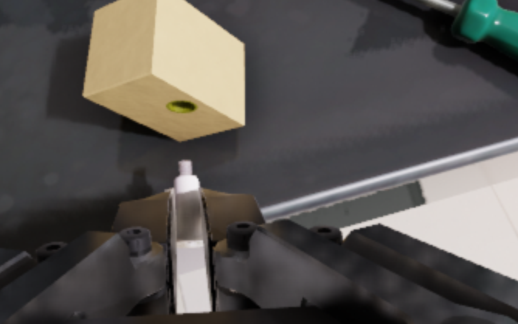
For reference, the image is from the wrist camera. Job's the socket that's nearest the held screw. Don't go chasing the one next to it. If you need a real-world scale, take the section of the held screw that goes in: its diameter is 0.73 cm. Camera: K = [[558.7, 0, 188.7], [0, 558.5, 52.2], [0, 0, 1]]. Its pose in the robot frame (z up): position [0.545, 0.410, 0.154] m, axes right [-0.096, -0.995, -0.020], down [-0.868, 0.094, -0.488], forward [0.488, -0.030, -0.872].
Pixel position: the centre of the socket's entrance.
(181, 106)
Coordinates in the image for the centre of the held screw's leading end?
(185, 161)
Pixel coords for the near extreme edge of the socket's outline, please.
(182, 101)
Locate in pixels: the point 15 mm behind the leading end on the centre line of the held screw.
(187, 213)
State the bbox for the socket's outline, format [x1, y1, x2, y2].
[168, 101, 195, 112]
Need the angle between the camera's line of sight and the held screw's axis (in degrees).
71.6
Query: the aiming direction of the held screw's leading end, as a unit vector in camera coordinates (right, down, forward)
[-0.06, -0.87, 0.49]
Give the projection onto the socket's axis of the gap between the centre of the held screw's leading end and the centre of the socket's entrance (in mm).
16.3
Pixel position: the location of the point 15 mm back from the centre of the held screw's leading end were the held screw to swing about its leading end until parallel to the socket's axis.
(182, 213)
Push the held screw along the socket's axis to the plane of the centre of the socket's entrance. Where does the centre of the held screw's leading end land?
(187, 110)
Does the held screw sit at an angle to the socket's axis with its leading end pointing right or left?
left
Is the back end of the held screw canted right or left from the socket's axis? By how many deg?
5.3° right
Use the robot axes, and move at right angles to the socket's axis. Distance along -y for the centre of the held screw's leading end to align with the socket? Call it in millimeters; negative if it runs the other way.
-1.5
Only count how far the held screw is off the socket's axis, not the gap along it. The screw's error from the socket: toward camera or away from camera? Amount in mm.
Away from camera, 2.4 mm.
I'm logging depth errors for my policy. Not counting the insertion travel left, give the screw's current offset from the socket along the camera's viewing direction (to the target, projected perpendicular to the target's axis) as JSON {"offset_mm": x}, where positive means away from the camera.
{"offset_mm": 2.4}
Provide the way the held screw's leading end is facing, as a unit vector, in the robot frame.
[1.00, -0.04, 0.00]
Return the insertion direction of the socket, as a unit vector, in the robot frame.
[0.99, -0.13, 0.00]
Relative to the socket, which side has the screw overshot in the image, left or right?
Right
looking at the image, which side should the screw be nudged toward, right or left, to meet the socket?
left
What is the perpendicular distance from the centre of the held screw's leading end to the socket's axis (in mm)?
2.9
